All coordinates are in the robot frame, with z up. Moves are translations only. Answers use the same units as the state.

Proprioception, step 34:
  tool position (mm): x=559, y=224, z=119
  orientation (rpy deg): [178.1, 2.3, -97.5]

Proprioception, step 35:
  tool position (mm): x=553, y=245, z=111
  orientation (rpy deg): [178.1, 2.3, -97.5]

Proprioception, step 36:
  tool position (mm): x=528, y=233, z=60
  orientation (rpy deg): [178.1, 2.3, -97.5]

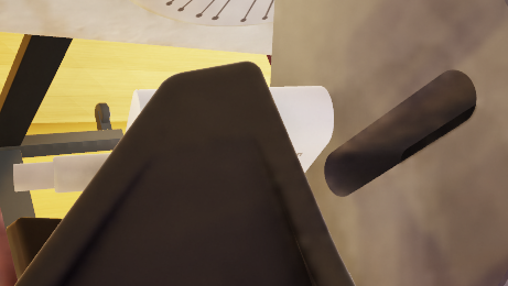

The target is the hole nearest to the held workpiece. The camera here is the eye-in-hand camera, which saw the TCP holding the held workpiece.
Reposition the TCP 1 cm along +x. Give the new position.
x=538, y=233, z=60

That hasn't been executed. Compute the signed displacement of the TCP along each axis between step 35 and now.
x=-25, y=-12, z=-51
